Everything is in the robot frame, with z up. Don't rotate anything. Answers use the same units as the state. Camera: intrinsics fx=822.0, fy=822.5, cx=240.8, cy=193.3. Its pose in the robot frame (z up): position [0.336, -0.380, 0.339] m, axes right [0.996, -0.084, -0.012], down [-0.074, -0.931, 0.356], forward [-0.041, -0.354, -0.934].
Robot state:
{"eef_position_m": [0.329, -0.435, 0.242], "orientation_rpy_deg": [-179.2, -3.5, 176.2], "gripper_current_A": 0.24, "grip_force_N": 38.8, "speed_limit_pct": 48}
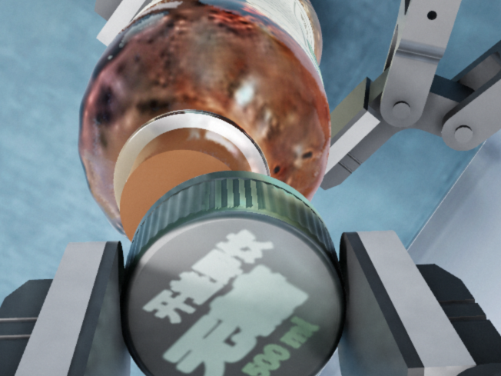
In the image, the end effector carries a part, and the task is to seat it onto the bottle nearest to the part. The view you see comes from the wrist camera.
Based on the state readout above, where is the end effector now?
[0.329, -0.435, 0.242]
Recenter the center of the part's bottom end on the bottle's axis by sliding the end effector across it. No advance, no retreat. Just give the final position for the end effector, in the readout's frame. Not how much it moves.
[0.319, -0.440, 0.242]
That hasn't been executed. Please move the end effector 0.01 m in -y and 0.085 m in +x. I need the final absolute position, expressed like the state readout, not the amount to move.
[0.414, -0.445, 0.242]
